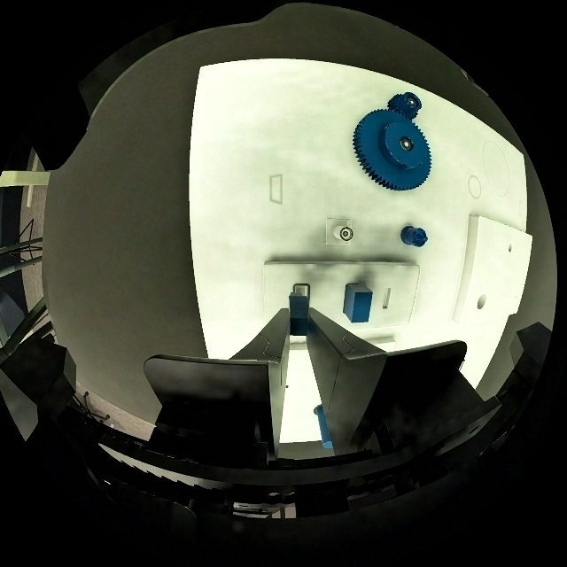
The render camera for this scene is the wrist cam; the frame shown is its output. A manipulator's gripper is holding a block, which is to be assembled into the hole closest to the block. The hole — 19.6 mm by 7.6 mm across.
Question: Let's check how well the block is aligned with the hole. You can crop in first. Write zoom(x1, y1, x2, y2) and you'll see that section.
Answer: zoom(230, 240, 330, 340)
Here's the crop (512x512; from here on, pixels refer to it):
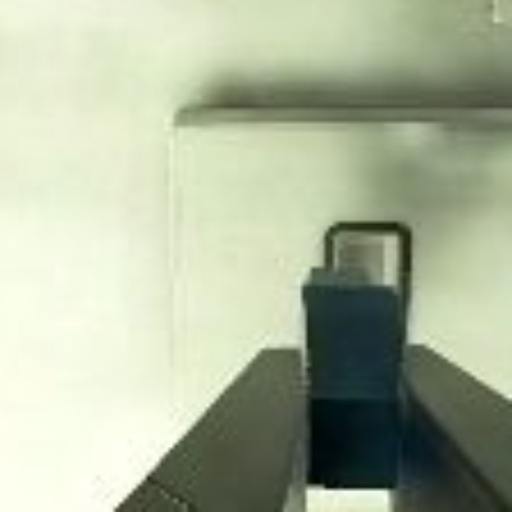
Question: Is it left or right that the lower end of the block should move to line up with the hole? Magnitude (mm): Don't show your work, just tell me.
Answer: Right, 4.9 mm
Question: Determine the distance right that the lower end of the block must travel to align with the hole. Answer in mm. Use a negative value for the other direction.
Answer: 4.9
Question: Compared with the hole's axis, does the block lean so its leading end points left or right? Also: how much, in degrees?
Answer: 0 deg
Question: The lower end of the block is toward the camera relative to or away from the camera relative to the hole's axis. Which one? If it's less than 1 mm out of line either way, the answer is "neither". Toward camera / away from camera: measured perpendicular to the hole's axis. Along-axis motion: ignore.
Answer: Toward
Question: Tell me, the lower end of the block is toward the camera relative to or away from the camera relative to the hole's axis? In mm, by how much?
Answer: Toward, 2.9 mm
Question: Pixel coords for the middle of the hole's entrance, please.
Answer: (366, 307)
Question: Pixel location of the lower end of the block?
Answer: (333, 342)
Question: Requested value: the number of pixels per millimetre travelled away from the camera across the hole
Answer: 7.0
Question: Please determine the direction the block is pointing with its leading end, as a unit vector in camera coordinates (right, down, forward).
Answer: [-0.03, -0.28, 0.96]
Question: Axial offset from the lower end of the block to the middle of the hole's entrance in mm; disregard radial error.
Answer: 14.7 mm
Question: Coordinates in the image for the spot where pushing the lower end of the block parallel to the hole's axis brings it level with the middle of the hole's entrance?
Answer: (324, 296)
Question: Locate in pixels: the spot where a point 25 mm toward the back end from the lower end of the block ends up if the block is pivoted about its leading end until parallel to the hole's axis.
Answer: (354, 449)
